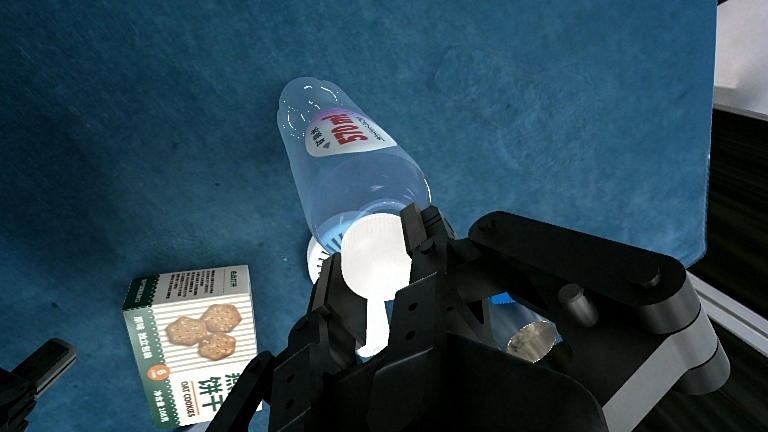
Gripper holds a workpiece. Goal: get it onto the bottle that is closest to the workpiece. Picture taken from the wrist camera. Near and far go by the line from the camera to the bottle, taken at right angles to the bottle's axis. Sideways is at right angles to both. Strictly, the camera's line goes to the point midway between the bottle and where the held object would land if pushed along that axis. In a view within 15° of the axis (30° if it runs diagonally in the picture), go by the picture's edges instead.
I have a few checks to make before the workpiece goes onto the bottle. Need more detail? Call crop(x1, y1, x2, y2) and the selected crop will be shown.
crop(310, 140, 460, 290)
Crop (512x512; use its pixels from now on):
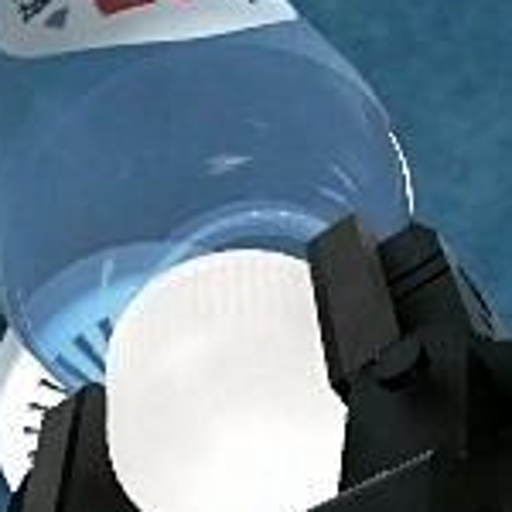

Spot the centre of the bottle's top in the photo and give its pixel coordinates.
[254, 324]

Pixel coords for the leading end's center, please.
[242, 369]

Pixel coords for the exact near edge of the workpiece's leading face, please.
[182, 262]

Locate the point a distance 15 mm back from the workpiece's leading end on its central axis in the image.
[250, 442]

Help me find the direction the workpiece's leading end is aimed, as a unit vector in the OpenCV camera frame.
[-0.06, -0.47, 0.88]

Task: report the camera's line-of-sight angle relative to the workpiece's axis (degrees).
32°

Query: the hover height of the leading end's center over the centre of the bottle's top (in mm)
12.6 mm

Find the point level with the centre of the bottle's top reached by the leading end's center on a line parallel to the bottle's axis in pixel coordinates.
[214, 318]

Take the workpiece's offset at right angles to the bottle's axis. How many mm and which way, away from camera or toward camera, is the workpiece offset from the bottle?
3.7 mm toward the camera.

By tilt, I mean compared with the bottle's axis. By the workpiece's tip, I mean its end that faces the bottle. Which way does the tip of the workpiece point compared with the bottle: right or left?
Right

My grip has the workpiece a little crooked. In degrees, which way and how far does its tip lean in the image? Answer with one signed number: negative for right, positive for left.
-12°
